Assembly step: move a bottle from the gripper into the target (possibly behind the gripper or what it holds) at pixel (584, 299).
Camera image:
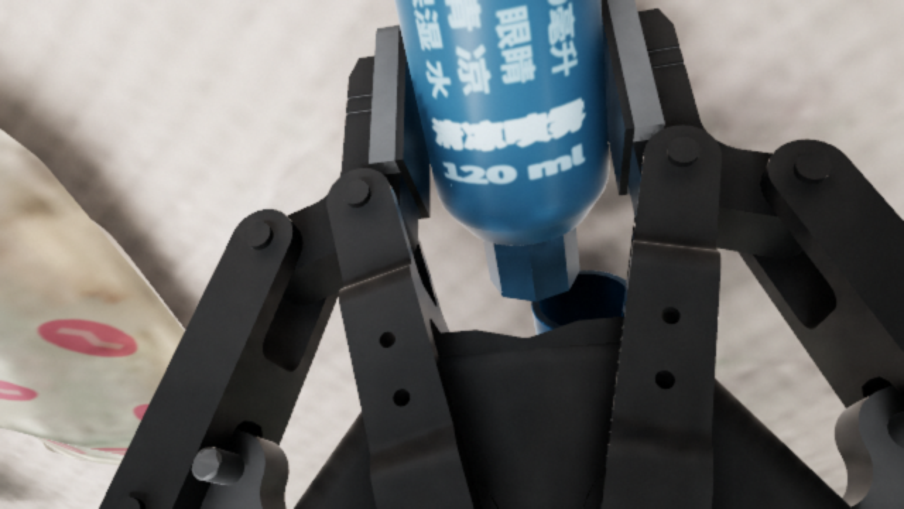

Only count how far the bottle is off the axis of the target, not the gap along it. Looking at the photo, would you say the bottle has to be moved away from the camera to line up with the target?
Yes
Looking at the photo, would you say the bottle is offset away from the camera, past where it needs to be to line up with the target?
No
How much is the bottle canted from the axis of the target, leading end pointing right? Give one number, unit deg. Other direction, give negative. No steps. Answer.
1
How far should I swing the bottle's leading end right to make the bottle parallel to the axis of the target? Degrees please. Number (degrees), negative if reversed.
-1
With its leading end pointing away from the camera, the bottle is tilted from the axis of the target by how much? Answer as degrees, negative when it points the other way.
0
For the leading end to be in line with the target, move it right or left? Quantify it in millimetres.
Right, 12.2 mm
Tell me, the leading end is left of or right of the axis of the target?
Left
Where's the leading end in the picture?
(534, 275)
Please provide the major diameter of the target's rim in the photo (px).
93 px
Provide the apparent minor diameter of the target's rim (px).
55 px
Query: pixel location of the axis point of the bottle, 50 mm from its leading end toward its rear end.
(507, 79)
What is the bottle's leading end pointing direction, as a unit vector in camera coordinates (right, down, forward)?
[0.18, 0.83, 0.52]
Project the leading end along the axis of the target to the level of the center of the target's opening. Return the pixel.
(538, 309)
